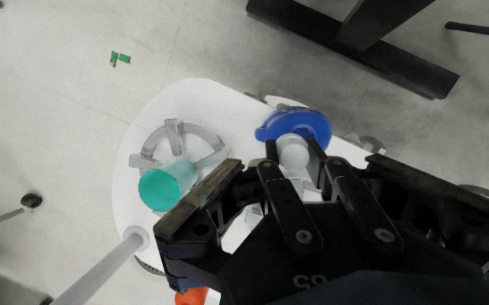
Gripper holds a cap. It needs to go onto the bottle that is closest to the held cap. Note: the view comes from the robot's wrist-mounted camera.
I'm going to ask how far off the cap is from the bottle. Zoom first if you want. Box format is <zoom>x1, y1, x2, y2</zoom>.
<zoom>250, 90, 350, 190</zoom>
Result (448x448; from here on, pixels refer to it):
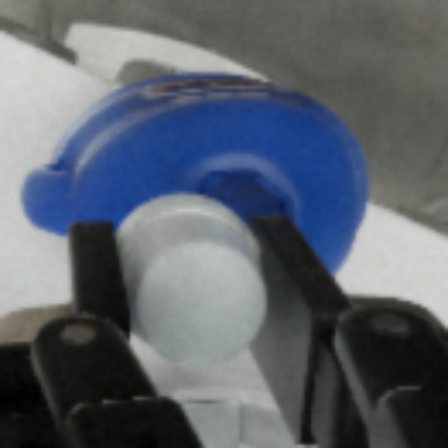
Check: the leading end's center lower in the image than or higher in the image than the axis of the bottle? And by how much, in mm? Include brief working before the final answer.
Leading end at [179, 266], bottle at [239, 226]
Gap along the axis ≈ 9.0 mm
Pushed straight on, it lands at [177, 256]
Its miss has a component of 31.9 px toward the bottom of the picture
Scale that way ≈ 5.63 px/mm
Offset = 31.9 / 5.63 = 5.7 mm
So: lower, 5.7 mm
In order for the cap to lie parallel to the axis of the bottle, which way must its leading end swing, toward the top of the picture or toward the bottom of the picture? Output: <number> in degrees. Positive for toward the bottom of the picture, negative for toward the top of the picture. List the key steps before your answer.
Leading end at [179, 266]
20 mm back along its center line: [196, 299]
If it were straight, that would be at [186, 290]
The difference has a component of 8.6 px toward the bottom of the picture
At about 6.56 px/mm, that's 8.6 / 6.56 = 1.3 mm
Its rear end leans asin(1.3 / 20) = 4° that way, so its leading end points toward the top of the picture
So: 4
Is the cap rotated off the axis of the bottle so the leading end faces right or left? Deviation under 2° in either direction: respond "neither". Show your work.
Leading end at [179, 266]
20 mm back along its center line: [196, 299]
If it were straight, that would be at [186, 290]
The difference has a component of 10.8 px right
At about 6.84 px/mm, that's 10.8 / 6.84 = 1.6 mm
Its rear end leans asin(1.6 / 20) = 5° that way, so its leading end points left
So: left
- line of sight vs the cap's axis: 16°
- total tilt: 6°
